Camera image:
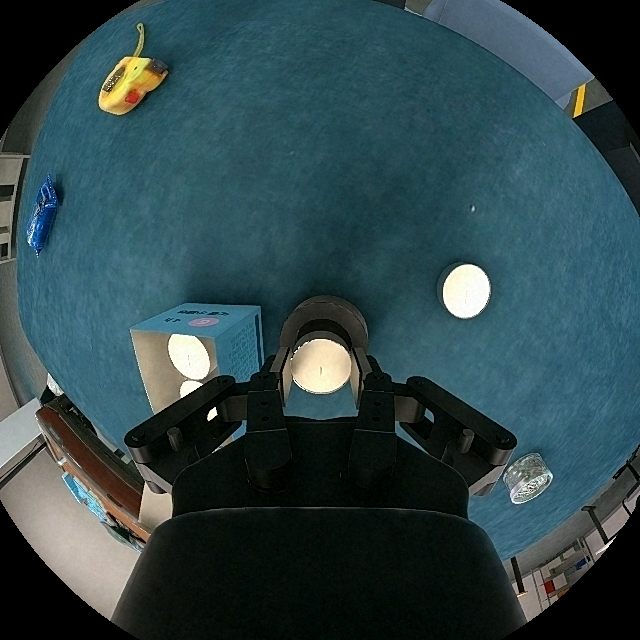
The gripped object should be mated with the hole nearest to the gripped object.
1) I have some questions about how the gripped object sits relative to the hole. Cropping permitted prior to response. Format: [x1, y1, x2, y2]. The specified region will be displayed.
[260, 290, 380, 410]
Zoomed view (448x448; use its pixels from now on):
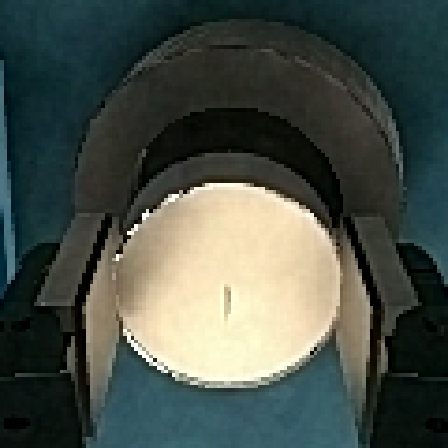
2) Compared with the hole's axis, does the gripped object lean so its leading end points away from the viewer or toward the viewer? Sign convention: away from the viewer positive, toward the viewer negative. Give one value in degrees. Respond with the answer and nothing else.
3
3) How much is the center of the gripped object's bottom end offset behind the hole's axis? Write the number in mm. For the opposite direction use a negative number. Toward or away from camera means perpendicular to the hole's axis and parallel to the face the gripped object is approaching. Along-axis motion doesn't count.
4
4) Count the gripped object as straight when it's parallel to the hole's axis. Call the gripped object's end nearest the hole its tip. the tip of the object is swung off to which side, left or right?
left
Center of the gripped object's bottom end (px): (228, 251)
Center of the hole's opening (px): (234, 210)
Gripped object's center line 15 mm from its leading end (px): (228, 291)
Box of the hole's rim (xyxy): [129, 107, 343, 306]
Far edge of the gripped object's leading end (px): (198, 339)
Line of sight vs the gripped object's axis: 26°
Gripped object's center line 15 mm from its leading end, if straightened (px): (214, 291)
